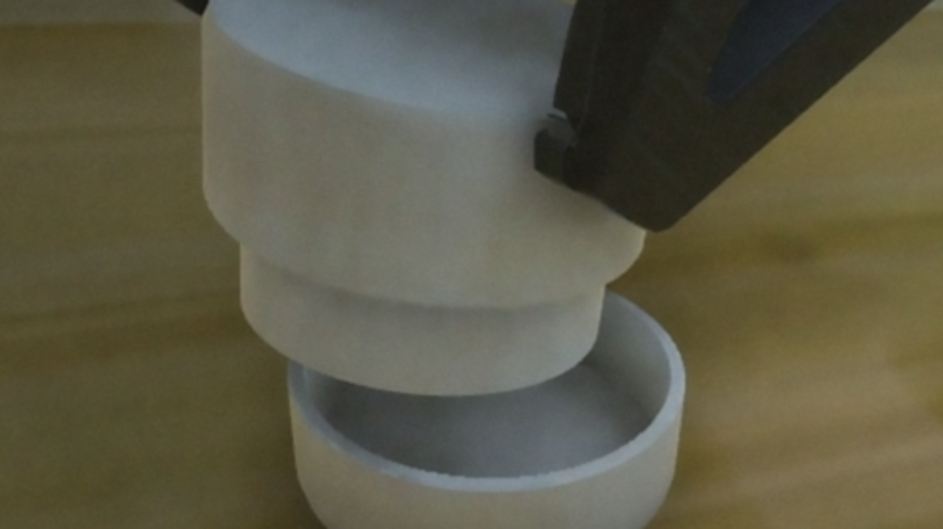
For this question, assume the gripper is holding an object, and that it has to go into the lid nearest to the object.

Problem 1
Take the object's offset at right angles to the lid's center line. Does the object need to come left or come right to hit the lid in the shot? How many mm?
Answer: Right, 6 mm

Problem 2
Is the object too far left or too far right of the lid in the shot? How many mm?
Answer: Left, 6 mm

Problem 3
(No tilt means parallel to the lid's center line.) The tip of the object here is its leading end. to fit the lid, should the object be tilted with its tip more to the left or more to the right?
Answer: right

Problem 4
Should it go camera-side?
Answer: Yes.

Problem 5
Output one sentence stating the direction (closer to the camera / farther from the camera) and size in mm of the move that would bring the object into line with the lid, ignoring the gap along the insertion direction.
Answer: Move it 2 mm closer to the camera.

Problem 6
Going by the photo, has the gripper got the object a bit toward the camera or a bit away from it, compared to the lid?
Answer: A bit away from the camera, 2 mm.

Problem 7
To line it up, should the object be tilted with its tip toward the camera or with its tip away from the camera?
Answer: Tilt it 5° with its tip away from the camera.

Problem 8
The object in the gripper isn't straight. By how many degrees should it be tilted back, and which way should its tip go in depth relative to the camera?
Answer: 5°, tip away from the camera
